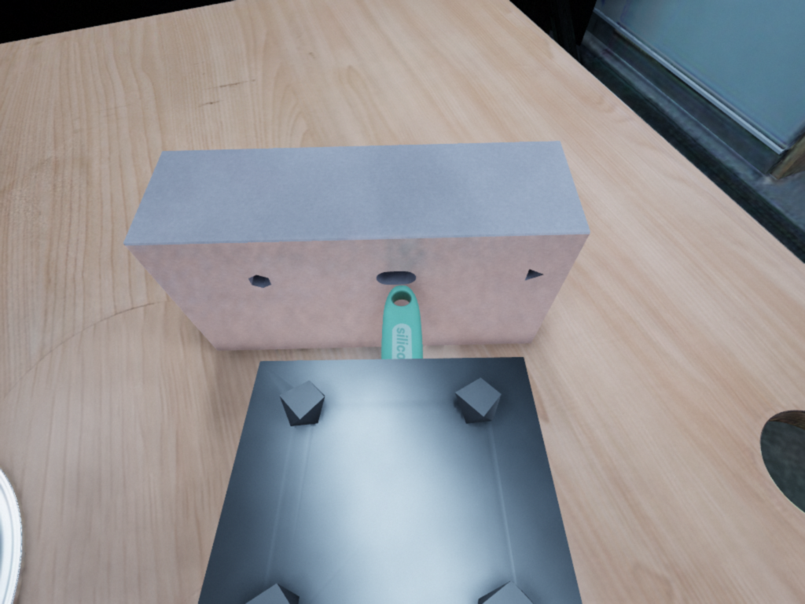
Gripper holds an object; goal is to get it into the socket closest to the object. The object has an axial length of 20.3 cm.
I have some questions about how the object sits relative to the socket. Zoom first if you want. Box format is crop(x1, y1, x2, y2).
crop(350, 230, 480, 360)
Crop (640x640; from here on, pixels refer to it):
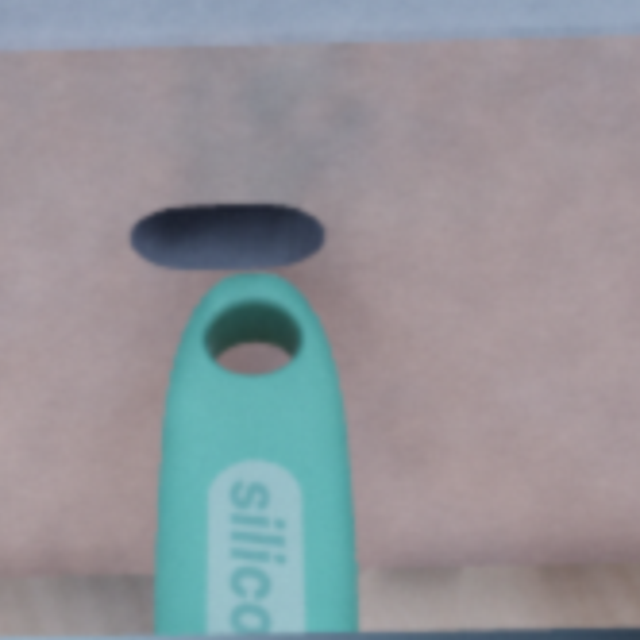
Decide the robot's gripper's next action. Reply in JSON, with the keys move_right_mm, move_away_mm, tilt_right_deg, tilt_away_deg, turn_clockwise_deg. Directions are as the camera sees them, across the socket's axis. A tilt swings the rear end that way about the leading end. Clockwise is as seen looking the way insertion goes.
{"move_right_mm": -2.0, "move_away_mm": -2.7, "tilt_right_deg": 0, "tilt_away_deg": 6, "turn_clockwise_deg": 0}
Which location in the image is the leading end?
(252, 282)
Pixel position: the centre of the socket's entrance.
(227, 238)
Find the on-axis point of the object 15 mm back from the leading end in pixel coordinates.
(254, 431)
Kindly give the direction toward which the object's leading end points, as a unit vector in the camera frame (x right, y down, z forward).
[-0.01, -0.79, 0.61]
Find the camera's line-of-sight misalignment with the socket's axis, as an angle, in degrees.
55
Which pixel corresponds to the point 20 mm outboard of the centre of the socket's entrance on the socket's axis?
(230, 452)
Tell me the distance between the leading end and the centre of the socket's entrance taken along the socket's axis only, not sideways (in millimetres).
2.6
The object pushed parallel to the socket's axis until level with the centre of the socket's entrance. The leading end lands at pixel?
(252, 256)
